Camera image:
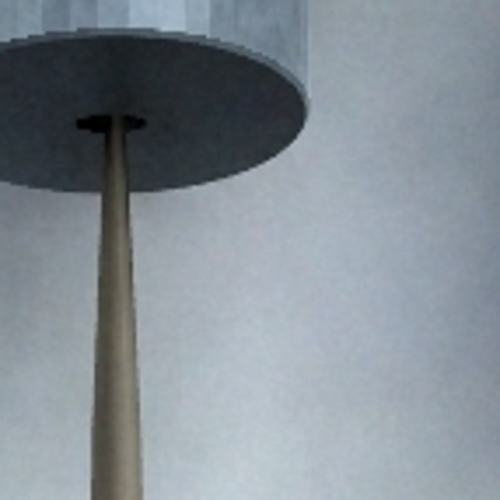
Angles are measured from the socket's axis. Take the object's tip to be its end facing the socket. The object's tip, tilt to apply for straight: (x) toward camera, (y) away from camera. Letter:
y
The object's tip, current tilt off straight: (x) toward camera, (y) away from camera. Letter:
x
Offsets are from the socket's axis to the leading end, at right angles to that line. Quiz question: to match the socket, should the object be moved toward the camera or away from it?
Away from it
